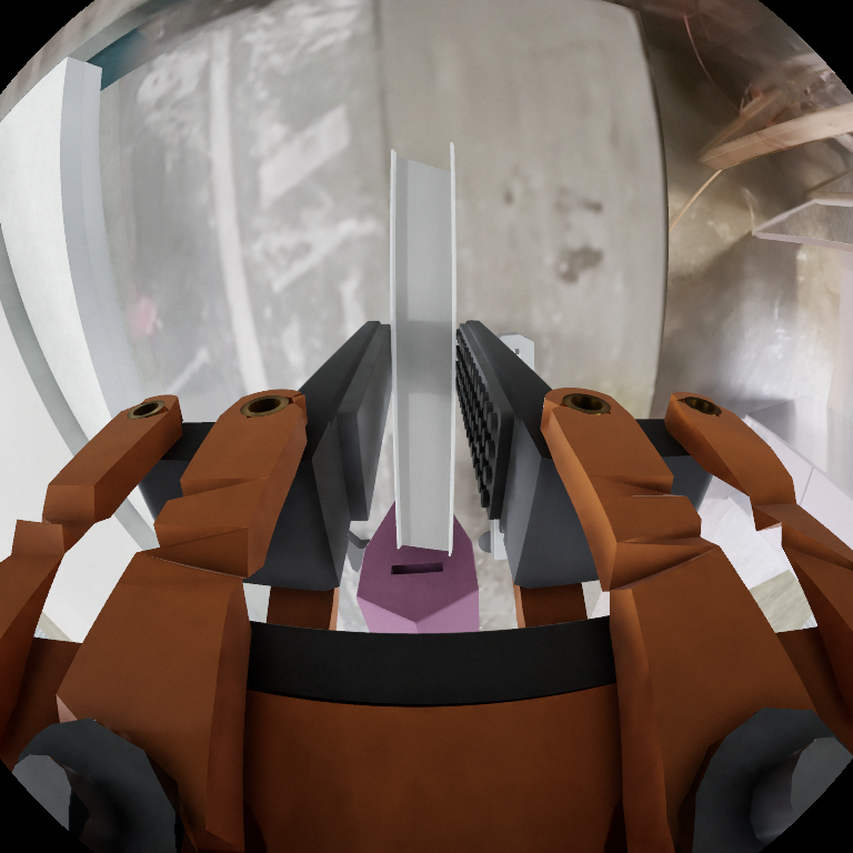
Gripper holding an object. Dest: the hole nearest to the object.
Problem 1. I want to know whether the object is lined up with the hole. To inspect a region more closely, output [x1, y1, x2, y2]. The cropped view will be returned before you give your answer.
[230, 270, 560, 600]
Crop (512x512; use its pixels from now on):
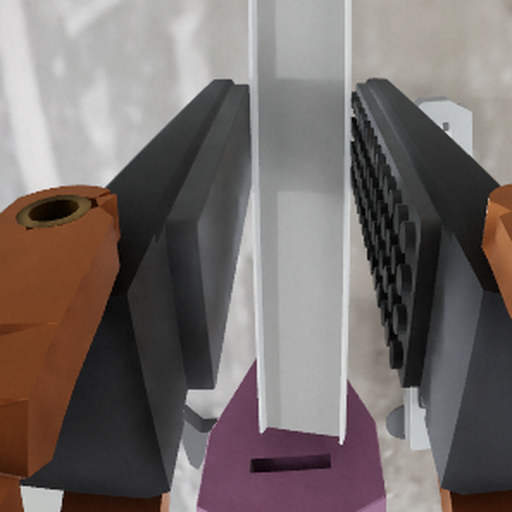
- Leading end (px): (302,434)
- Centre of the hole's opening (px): (290,463)
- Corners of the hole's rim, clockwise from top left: (250,458), (330,453), (331,468), (249,473)
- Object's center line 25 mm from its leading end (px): (301,337)
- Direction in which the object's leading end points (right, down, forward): [0.00, 0.96, 0.26]
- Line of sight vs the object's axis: 56°
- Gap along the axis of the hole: 16 mm
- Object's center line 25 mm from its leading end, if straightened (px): (289,348)
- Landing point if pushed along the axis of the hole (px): (309,477)

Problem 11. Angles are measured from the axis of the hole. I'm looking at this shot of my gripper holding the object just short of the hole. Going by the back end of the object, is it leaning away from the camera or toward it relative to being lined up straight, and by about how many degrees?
Away from the camera, 10°

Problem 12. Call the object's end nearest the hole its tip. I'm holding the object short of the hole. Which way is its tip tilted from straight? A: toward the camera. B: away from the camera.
A

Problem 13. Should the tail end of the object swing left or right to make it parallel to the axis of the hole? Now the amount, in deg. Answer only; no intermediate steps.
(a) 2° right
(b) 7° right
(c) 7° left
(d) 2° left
c

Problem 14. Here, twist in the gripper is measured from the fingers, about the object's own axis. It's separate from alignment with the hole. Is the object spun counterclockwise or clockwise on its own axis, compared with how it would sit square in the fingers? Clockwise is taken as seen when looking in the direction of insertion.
Clockwise

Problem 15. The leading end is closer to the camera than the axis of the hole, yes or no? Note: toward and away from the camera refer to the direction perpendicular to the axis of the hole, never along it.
Yes

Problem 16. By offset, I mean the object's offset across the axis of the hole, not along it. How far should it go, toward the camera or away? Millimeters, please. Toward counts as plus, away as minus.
-6 mm

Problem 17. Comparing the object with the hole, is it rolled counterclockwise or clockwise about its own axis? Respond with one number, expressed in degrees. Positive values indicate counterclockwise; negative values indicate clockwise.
-14

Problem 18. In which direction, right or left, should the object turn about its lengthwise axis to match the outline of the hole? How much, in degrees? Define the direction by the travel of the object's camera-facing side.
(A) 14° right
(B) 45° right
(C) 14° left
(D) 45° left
A
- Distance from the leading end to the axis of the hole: 7 mm
